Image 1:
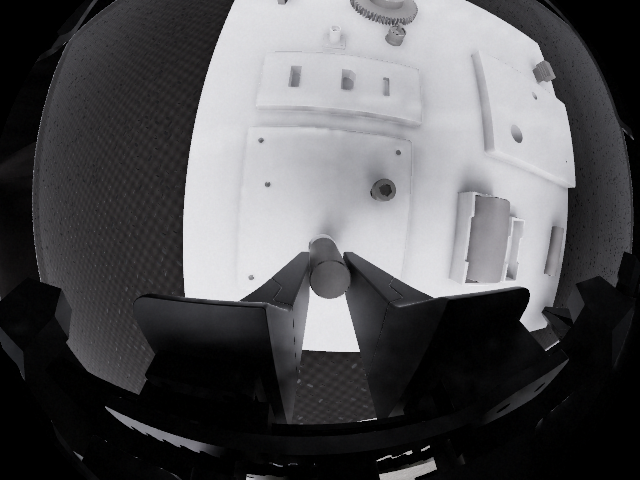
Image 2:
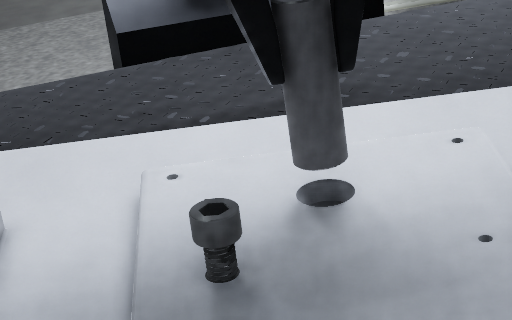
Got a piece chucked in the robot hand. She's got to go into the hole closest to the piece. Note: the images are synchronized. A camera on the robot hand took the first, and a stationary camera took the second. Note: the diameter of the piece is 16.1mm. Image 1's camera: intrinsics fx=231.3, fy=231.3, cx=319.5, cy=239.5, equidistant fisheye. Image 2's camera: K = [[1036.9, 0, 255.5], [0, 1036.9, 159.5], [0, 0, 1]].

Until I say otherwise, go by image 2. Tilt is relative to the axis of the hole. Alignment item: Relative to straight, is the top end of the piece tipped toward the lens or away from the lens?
The top end is tipped 4° away from the lens.

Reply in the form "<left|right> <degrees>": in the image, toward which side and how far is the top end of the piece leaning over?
left 2

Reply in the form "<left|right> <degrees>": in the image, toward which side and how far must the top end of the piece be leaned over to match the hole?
right 2
